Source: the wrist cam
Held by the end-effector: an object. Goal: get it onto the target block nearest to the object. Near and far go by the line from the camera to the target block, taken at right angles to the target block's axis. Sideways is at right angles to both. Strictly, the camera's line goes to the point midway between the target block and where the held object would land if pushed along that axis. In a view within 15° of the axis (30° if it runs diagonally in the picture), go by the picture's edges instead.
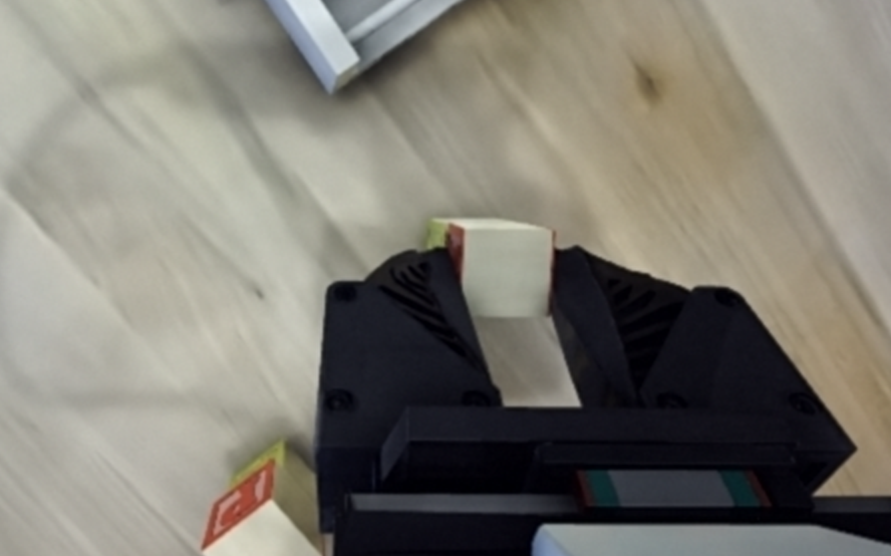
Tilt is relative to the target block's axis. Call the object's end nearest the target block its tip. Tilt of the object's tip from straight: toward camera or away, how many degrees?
Away, 5°

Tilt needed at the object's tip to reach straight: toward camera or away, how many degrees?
Toward, 5°

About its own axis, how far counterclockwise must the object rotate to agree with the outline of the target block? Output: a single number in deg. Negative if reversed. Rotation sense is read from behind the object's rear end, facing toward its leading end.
1
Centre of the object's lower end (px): (486, 261)
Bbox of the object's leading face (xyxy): [445, 222, 529, 300]
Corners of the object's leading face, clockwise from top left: (448, 222), (529, 223), (524, 300), (445, 299)
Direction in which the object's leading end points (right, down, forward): [-0.03, -0.14, 0.99]
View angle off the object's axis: 15 deg
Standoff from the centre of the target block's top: 4 mm
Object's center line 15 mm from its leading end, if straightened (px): (500, 267)
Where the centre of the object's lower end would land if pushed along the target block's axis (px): (483, 260)
